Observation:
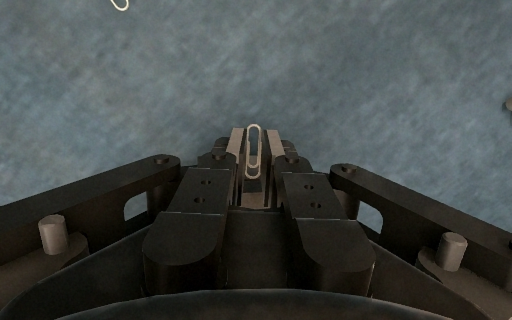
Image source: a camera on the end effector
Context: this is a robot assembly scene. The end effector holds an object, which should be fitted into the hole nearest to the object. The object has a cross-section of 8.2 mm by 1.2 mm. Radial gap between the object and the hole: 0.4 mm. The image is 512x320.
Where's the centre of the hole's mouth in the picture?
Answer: (252, 179)

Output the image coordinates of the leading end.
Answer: (252, 178)

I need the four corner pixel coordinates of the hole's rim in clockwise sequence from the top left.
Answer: (243, 179), (260, 178), (260, 180), (243, 181)

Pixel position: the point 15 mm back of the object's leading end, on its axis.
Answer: (253, 150)

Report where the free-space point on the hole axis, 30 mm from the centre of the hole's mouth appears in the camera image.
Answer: (255, 124)

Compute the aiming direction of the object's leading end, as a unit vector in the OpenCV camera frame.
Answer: [-0.06, 0.93, 0.37]

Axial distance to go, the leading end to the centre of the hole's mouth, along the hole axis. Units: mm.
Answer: 3 mm

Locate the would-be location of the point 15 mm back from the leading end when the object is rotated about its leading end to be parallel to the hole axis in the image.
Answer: (253, 151)

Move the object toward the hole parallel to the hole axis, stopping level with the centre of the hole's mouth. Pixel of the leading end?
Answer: (252, 183)

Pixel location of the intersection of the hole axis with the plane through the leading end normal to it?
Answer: (252, 175)

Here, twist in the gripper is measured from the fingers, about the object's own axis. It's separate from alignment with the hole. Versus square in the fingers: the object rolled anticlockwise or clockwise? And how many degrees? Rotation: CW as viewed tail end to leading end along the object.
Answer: Unclear from this view: somewhere between 12.0° clockwise and 18.0° anticlockwise. A closer look or another angle would help.

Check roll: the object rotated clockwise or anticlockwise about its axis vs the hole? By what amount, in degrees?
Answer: Hard to tell from this view: somewhere between 17.0° clockwise and 13.0° anticlockwise. A closer look or another angle would help.
